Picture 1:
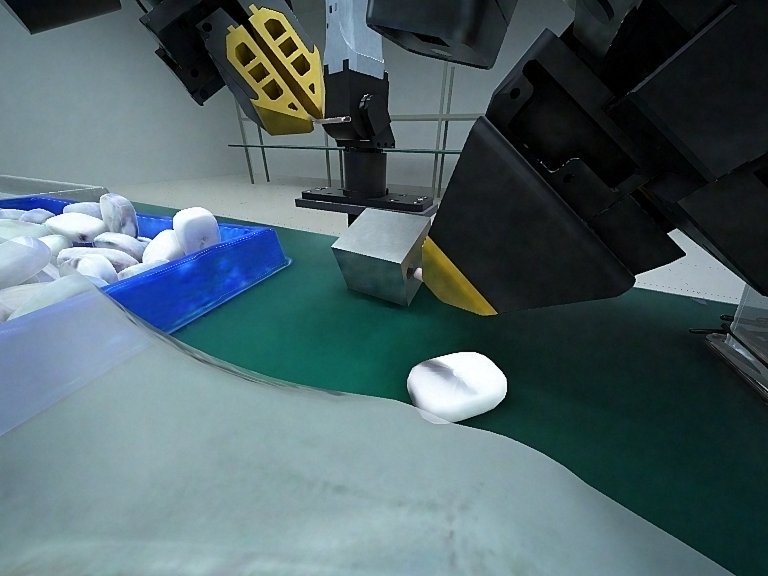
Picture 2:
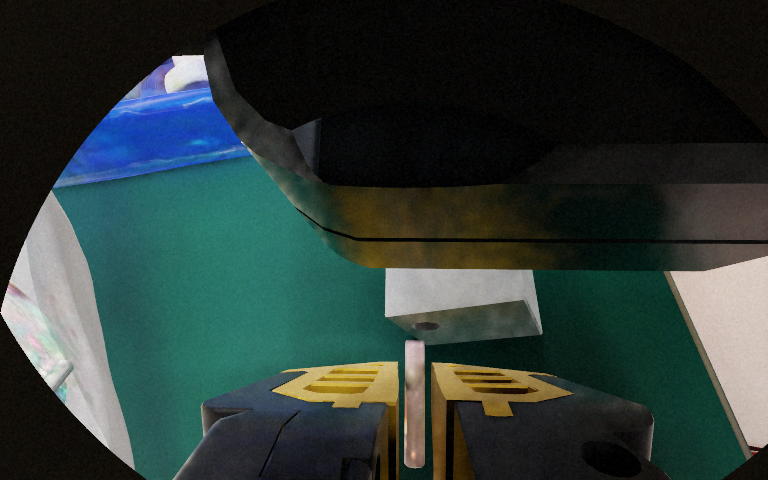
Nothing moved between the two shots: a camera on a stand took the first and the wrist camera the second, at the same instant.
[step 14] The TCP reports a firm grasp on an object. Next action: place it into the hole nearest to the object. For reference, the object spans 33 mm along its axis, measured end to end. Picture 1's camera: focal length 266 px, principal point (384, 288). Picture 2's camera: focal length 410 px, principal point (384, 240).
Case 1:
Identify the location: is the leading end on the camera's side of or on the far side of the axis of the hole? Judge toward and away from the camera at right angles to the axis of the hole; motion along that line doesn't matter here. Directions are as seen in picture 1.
camera's side

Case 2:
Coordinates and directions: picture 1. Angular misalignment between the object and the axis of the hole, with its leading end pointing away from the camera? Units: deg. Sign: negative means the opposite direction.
-6

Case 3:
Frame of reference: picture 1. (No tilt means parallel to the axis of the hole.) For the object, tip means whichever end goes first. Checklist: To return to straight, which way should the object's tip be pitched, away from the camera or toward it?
The tip should be pitched 6° away from the camera.

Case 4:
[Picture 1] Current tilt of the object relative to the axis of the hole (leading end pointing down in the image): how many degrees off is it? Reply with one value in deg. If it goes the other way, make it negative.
-14

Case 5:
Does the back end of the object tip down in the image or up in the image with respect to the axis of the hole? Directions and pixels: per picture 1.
down

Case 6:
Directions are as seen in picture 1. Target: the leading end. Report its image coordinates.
(416, 271)

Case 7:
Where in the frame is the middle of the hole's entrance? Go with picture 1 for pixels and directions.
(409, 271)

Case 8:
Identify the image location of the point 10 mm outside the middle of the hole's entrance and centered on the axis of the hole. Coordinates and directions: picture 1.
(427, 276)

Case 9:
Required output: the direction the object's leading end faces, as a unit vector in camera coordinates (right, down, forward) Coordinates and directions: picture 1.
[-0.83, -0.48, 0.31]

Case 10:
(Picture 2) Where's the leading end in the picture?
(414, 340)

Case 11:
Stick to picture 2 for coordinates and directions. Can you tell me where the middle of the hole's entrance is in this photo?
(425, 326)

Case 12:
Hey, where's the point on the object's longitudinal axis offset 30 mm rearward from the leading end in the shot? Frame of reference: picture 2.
(414, 453)

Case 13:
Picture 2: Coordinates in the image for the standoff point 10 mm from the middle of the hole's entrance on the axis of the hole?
(426, 360)

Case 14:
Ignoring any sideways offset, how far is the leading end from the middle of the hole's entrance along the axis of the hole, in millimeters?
5 mm

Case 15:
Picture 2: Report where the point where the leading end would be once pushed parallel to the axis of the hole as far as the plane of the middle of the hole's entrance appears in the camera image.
(414, 324)

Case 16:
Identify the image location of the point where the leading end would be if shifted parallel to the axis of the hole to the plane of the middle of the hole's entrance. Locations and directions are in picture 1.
(407, 269)
